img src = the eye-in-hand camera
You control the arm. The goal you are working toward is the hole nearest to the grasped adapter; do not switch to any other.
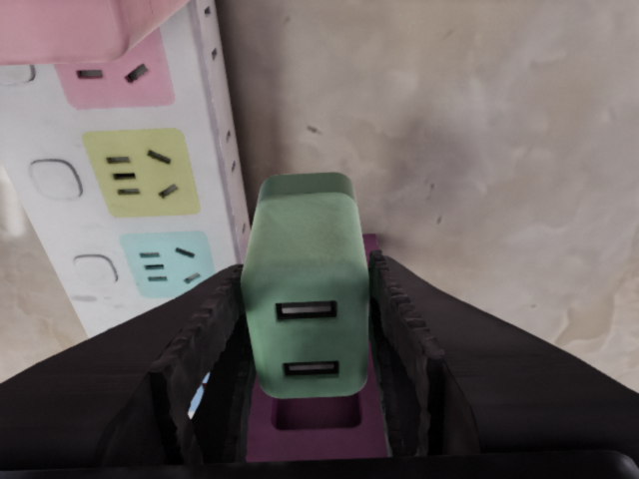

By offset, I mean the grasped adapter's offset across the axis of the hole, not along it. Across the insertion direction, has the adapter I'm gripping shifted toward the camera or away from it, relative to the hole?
It has shifted toward the camera.

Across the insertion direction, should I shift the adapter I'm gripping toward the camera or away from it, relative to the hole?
I should shift it away from the camera.

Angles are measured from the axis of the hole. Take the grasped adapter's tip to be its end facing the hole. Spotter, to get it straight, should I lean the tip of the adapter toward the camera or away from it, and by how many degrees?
Away from the camera, 4°

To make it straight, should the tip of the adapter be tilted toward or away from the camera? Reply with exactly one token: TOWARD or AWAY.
AWAY

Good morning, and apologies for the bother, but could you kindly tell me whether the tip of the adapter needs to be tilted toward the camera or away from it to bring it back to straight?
Away
